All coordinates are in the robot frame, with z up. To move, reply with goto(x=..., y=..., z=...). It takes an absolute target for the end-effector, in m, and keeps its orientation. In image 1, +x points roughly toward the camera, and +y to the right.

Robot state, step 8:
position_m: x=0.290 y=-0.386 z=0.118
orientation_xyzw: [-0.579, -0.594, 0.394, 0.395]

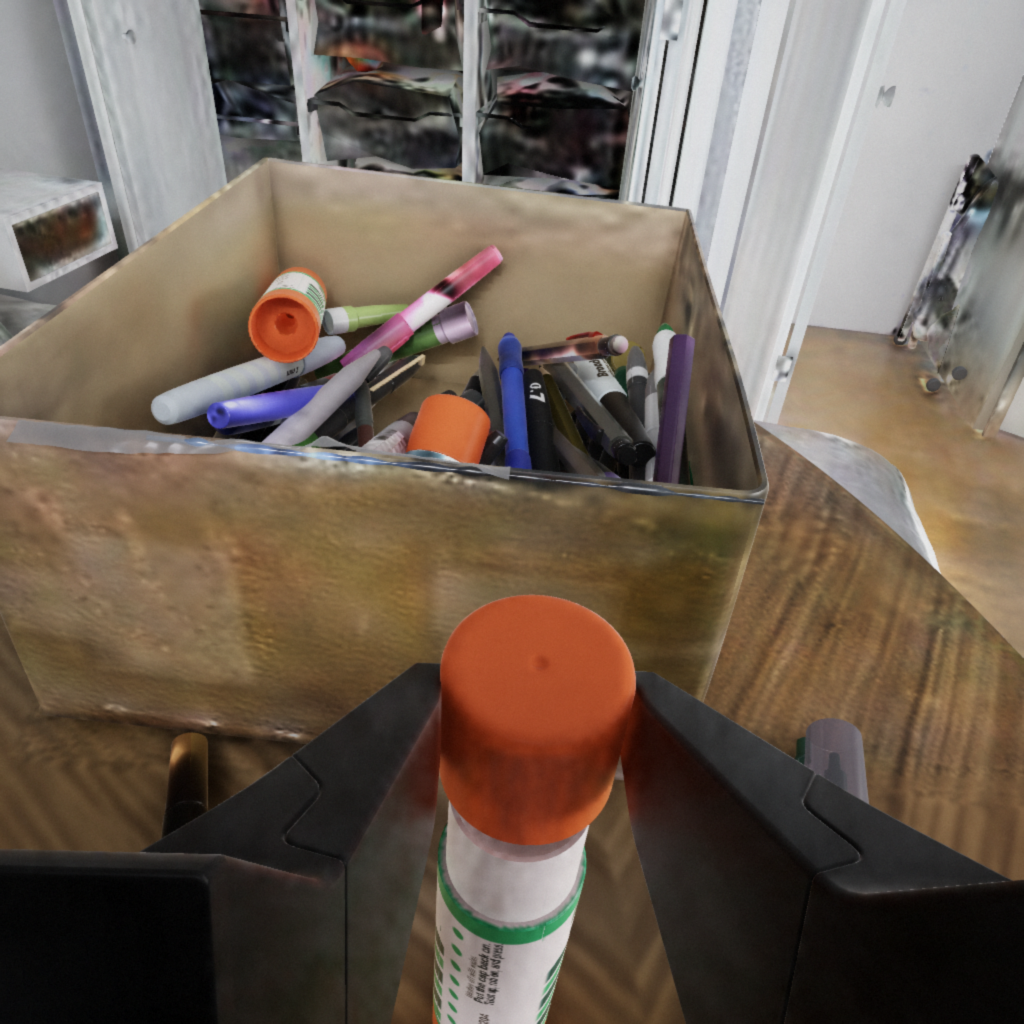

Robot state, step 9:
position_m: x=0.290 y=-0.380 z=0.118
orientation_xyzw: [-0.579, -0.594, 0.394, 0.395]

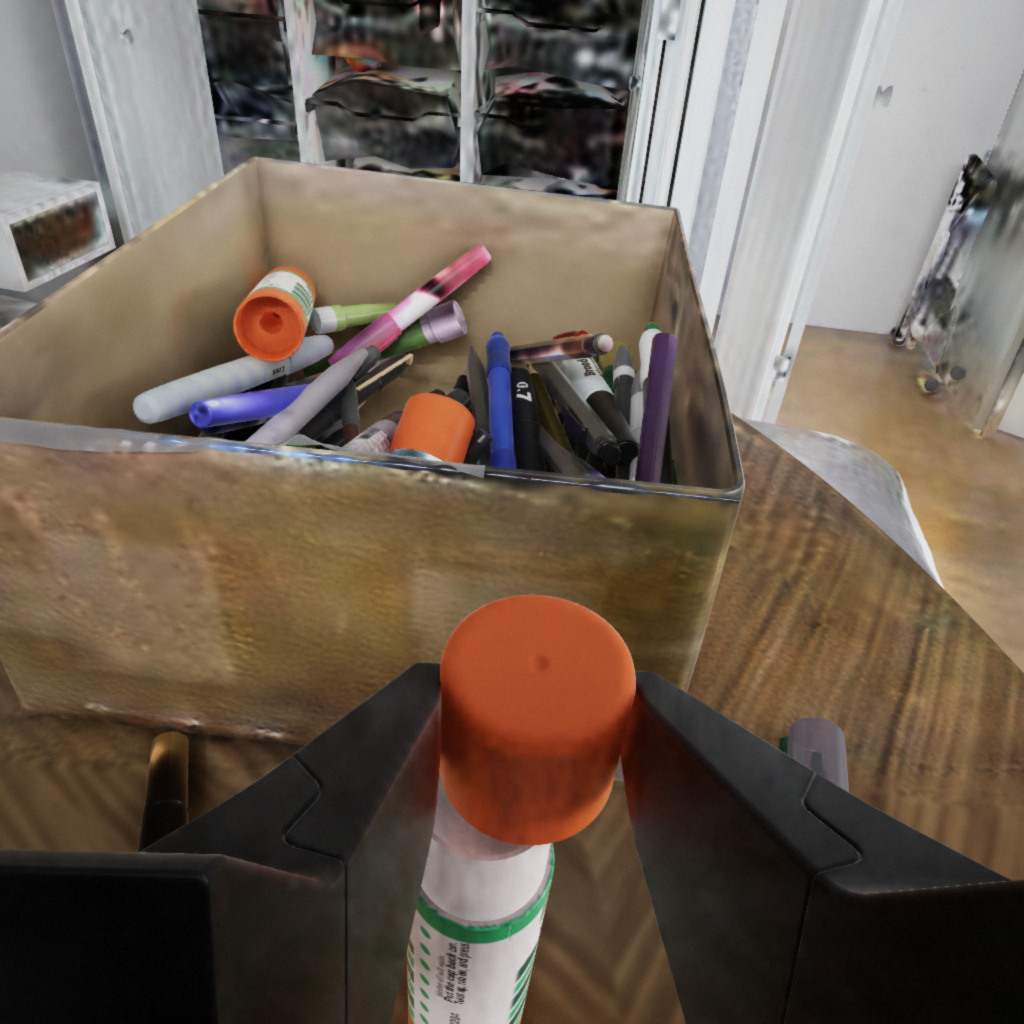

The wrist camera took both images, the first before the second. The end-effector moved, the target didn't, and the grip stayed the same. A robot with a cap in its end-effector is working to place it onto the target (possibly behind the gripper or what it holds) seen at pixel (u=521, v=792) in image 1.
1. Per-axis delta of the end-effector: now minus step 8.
x=0.000 y=0.006 z=0.000
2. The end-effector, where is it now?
x=0.290 y=-0.380 z=0.118
